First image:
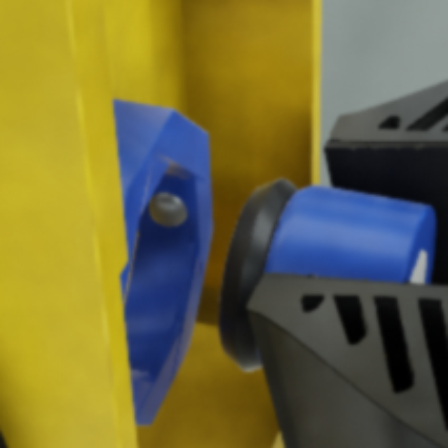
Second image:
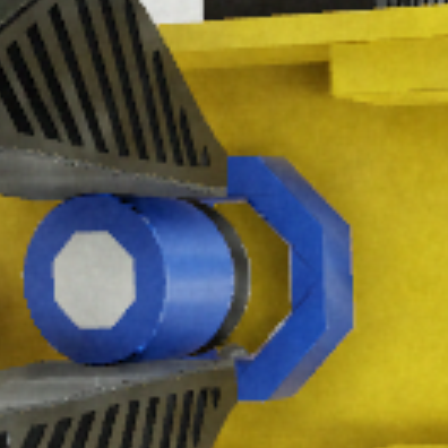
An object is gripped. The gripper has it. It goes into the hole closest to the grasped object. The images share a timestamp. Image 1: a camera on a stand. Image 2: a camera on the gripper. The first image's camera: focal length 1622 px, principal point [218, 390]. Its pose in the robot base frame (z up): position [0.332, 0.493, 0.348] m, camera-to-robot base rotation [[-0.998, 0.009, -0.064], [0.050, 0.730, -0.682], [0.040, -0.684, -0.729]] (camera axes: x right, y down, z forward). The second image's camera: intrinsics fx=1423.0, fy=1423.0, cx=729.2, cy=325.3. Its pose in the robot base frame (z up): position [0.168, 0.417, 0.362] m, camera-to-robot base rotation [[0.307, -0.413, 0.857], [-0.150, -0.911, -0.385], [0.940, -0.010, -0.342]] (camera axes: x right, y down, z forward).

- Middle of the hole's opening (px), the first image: [162, 275]
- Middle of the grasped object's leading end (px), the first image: [244, 271]
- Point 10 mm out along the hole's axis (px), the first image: [244, 290]
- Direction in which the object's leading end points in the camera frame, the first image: [-0.95, -0.21, 0.24]
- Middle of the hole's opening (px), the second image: [215, 278]
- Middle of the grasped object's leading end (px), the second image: [191, 277]
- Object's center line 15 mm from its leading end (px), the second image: [117, 279]
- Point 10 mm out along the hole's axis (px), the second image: [172, 281]
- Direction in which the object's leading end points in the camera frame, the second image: [0.27, -0.05, 0.96]
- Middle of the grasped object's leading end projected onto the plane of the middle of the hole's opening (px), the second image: [235, 275]
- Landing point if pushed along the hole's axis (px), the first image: [159, 256]
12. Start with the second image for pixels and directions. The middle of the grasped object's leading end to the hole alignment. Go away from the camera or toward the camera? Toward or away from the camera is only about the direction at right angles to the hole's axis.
Away
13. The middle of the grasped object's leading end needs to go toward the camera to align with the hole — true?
No
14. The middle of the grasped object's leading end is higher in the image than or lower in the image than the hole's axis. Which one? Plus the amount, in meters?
Higher, 0.0004 m
